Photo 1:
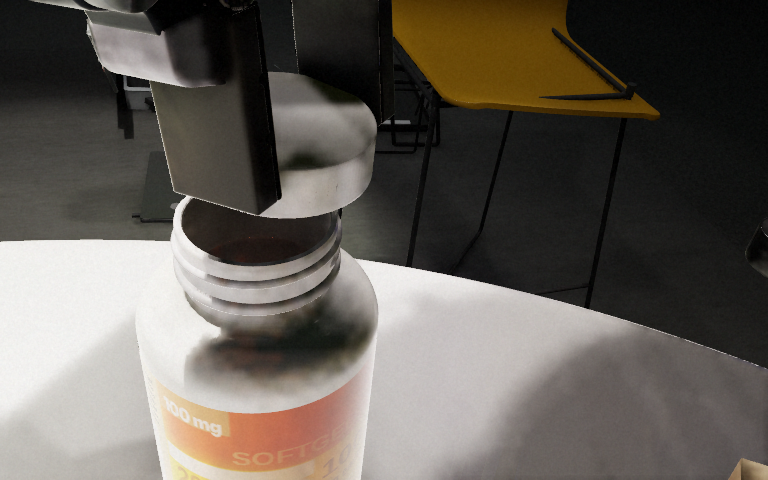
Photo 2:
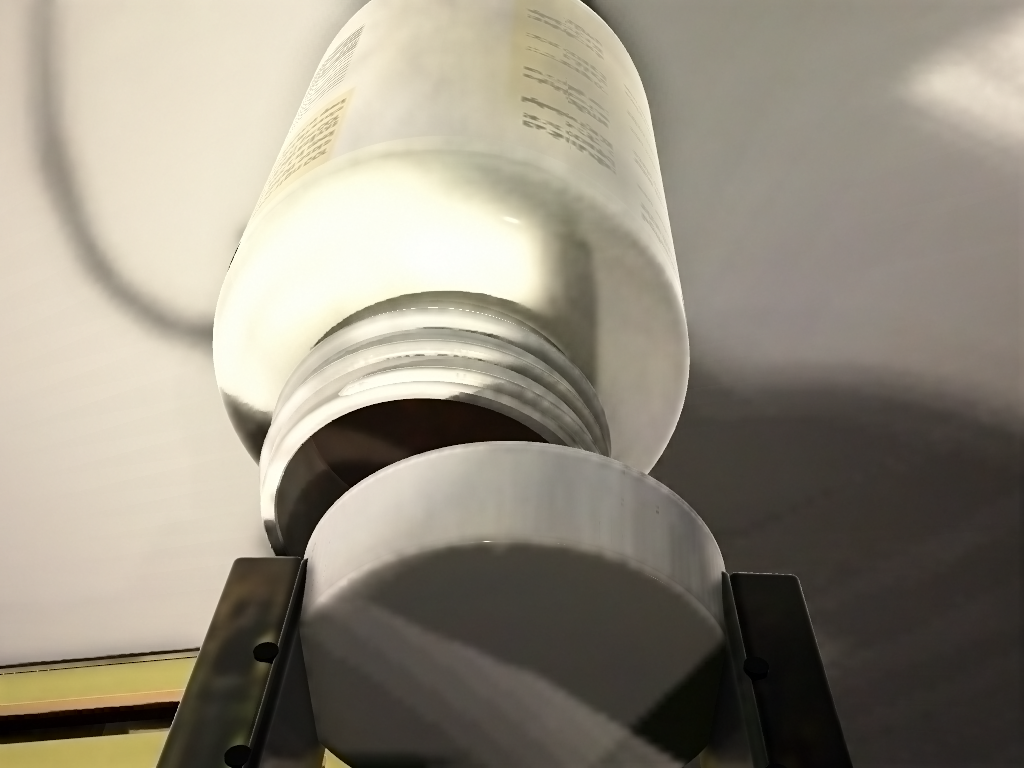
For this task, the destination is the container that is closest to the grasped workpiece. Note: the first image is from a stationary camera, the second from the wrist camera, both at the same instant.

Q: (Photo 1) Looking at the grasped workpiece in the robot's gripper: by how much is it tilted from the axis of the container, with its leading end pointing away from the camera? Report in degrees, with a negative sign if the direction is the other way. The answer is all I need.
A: 2.2
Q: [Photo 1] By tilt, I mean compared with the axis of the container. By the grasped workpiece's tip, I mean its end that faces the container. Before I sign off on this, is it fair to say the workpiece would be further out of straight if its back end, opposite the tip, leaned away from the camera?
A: No
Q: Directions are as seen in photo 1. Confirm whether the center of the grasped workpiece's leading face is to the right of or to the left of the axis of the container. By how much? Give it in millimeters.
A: right, 5.3 mm
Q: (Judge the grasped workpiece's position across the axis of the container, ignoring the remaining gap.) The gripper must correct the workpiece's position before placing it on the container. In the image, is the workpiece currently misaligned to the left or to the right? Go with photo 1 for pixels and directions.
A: To the right
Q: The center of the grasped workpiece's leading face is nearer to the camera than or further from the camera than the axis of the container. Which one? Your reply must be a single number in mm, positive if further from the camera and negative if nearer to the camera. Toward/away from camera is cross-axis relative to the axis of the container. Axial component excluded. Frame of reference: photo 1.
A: 6.7
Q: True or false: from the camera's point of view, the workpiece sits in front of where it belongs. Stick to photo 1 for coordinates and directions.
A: False
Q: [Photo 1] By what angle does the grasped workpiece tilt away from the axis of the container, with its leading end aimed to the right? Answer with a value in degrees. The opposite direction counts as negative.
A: -3.1
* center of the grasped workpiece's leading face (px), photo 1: (280, 161)
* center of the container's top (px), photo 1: (256, 215)
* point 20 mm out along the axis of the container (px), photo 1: (253, 133)
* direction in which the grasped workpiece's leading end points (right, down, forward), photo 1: [-0.14, 0.77, 0.63]
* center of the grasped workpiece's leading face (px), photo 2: (513, 594)
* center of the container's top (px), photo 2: (431, 523)
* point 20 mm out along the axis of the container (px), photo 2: (412, 678)
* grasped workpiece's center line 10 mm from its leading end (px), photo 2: (510, 681)
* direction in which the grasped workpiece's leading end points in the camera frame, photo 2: [0.03, -0.64, 0.77]
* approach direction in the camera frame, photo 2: [0.03, -0.59, 0.81]
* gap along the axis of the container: 9.3 mm
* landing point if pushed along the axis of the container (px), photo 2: (516, 527)
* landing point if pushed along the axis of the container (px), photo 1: (280, 197)
